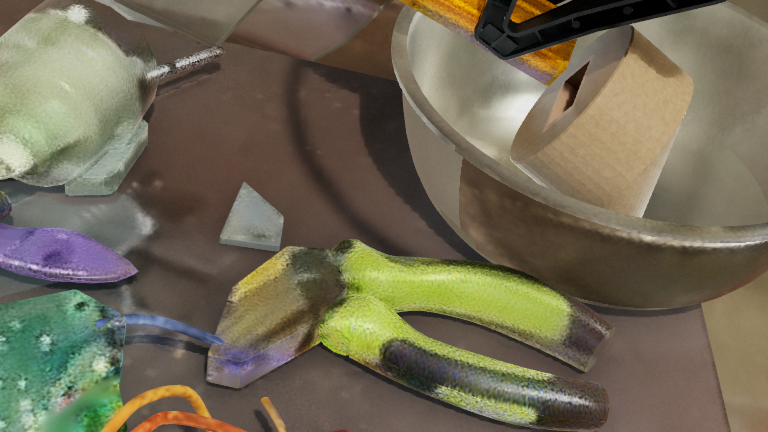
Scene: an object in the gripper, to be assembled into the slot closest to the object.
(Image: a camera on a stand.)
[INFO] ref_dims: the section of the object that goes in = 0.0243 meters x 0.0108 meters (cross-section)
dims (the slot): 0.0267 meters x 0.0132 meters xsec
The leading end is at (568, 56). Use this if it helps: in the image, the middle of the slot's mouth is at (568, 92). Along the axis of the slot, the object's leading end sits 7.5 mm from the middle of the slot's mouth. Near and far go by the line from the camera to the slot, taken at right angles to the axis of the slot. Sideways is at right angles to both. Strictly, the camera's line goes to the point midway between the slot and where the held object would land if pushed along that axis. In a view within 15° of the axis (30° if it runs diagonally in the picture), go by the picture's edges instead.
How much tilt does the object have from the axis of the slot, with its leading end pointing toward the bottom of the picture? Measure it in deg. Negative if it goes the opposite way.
-8
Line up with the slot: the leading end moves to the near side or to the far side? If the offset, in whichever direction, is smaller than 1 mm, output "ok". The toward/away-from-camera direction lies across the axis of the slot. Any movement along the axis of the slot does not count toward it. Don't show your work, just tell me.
near side
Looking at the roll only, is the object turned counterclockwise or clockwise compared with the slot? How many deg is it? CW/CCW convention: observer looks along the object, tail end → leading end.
clockwise, 14°
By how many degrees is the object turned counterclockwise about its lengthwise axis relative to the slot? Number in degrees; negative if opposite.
-14
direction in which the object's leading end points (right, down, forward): [0.86, 0.51, 0.11]
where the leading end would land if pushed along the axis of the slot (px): (584, 70)
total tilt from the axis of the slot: 9°
